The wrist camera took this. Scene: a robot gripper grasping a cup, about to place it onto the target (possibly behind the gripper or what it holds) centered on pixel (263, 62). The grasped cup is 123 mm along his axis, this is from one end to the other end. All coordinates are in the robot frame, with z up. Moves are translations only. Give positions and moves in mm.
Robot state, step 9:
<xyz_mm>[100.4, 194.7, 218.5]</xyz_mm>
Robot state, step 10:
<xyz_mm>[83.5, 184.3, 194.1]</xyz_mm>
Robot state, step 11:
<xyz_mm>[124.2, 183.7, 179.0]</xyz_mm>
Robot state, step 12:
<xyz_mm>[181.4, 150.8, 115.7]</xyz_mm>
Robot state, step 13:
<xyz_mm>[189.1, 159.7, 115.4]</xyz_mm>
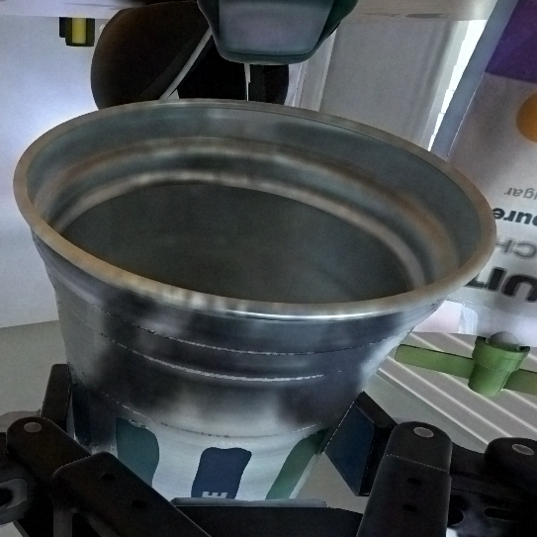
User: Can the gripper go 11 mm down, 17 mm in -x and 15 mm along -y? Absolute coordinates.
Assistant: [172.1, 144.7, 104.4]
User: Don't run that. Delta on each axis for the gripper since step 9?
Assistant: [88.7, -35.0, -103.1]
